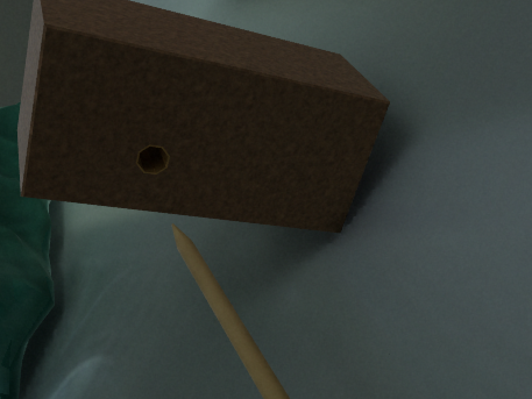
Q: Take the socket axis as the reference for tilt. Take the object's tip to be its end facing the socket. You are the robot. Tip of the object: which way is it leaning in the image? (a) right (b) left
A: b

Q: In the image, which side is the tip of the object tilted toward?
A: Left

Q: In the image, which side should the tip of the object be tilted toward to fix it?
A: Right

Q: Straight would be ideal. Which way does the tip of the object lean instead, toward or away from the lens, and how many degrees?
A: Away from the lens, 2°

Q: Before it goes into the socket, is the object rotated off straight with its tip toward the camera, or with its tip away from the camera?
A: It's rotated with its tip away from the camera.

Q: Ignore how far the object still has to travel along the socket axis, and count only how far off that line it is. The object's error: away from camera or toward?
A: Away from the camera.
